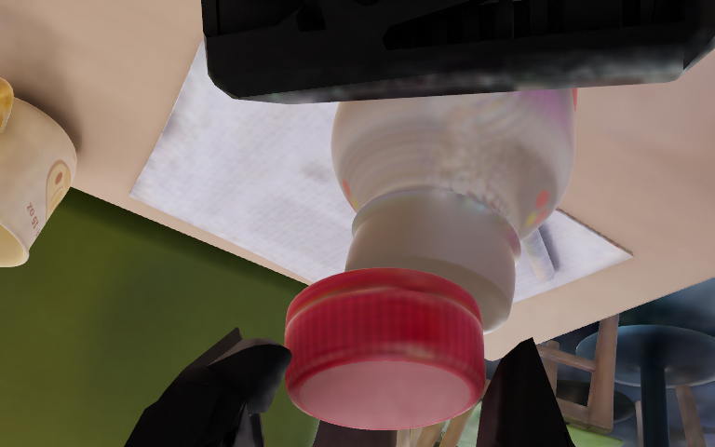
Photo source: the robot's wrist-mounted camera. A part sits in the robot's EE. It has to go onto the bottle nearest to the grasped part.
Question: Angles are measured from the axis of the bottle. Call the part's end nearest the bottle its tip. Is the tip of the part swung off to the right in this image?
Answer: No.
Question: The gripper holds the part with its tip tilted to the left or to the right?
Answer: The tip is tilted to the left.
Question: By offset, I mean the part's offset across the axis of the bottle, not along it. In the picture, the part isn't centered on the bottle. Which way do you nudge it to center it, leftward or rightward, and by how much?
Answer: Rightward, 8.2 mm
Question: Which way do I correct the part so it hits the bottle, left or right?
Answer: right
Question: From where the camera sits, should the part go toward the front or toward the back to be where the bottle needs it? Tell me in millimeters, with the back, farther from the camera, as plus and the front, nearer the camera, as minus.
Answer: +2.2 mm
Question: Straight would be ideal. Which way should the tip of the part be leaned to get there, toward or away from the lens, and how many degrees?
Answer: Toward the lens, 4°
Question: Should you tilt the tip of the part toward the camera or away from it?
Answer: toward
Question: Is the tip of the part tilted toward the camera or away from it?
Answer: away
